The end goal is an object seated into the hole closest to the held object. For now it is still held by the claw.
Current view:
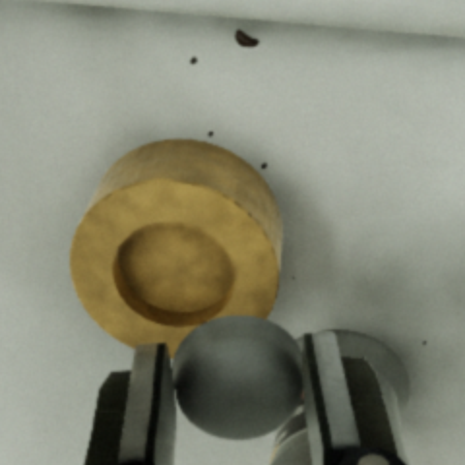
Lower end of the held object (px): (238, 370)
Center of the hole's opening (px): (173, 276)
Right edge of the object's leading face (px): (302, 378)
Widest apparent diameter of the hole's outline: 123 px
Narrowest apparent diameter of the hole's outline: 103 px
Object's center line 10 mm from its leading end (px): (239, 398)
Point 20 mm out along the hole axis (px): (161, 321)
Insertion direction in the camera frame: [0.07, -0.55, 0.83]
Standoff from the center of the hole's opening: 29.3 mm
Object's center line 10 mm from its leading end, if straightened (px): (234, 398)
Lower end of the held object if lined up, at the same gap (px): (155, 345)
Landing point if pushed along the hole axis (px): (247, 299)

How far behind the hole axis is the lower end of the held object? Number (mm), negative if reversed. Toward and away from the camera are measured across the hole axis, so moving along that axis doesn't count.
2.5

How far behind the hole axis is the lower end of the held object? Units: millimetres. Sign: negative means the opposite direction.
2.5
